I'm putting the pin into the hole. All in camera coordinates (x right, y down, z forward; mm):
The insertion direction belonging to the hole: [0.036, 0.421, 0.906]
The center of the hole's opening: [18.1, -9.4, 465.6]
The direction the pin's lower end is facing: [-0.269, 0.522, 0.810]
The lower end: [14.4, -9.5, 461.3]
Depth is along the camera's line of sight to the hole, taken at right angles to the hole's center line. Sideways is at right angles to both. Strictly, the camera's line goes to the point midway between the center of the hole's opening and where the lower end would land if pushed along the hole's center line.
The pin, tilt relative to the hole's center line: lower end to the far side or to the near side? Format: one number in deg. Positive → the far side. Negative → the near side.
-8
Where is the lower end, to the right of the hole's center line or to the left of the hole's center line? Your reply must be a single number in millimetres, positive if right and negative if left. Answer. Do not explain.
-3.6
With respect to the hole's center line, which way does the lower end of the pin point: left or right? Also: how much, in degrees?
Left, 18°
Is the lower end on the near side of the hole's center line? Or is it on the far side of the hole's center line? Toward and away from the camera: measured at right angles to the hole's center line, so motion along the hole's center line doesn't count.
Near side
